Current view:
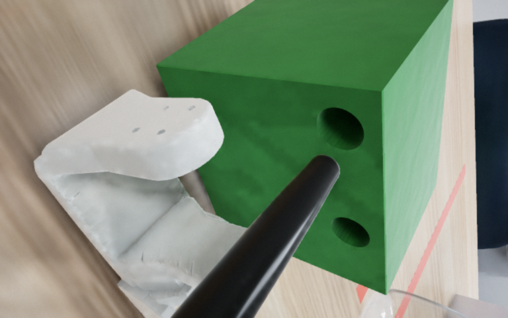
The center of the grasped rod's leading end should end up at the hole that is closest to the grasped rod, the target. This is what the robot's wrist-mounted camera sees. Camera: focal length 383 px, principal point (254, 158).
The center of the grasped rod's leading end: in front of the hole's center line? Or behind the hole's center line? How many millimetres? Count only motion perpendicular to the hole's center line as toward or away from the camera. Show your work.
Leading end at (329, 162), hole at (339, 129)
Gap along the axis ≈ 15.0 mm
Pushed straight in, it lands at (355, 126)
Its miss has a component of 11.7 px toward the viewer
Scale that way ≈ 2.91 px/mm
Offset = 11.7 / 2.91 = 4.0 mm
So: 4.0 mm in front

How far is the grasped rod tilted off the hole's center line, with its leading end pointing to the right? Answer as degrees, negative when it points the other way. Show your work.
Leading end at (329, 162)
30 mm back along its center line: (255, 261)
If it were straight, that would be at (256, 261)
The difference has a component of 0.5 px to the left
At about 5.46 px/mm, that's 0.5 / 5.46 = 0.1 mm
Its tail end leans asin(0.1 / 30) = 0° that way
So: 0

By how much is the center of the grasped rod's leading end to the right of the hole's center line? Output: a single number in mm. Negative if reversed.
2.8

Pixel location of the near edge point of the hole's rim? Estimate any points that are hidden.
(351, 113)

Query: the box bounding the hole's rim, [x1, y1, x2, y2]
[316, 107, 364, 150]

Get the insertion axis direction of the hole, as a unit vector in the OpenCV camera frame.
[0.56, -0.60, 0.57]

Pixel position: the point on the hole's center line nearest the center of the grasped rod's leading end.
(312, 164)
